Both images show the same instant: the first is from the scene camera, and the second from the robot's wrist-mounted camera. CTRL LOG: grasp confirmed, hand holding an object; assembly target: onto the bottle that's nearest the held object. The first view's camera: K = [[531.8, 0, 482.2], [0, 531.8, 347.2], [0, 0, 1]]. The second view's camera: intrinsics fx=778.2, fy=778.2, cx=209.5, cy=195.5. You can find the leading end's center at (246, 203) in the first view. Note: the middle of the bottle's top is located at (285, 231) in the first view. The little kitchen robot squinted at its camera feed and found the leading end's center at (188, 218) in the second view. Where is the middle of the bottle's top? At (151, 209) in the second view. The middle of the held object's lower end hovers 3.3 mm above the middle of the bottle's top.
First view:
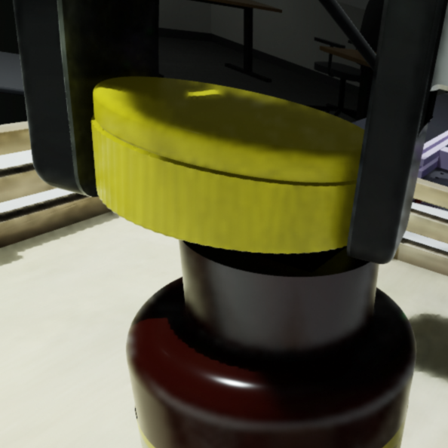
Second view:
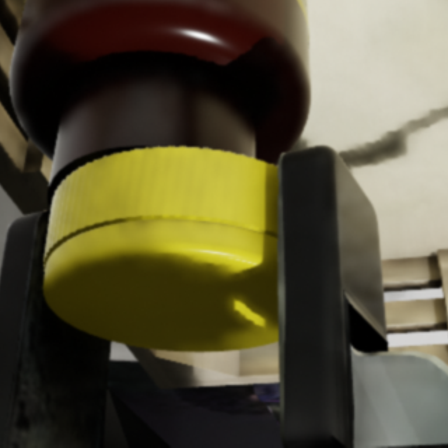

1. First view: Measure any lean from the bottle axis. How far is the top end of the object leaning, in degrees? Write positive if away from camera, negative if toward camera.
+3°
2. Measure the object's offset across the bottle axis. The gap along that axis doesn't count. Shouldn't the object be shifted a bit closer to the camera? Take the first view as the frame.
Yes
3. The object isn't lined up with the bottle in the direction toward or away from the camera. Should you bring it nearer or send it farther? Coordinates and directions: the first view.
Nearer
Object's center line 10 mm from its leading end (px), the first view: (249, 141)
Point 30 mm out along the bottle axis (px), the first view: (289, 30)
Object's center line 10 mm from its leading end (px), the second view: (184, 280)
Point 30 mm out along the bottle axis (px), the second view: (134, 398)
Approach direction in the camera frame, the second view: [0.03, -0.83, 0.56]
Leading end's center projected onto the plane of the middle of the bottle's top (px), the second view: (189, 200)
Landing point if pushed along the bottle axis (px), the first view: (246, 222)
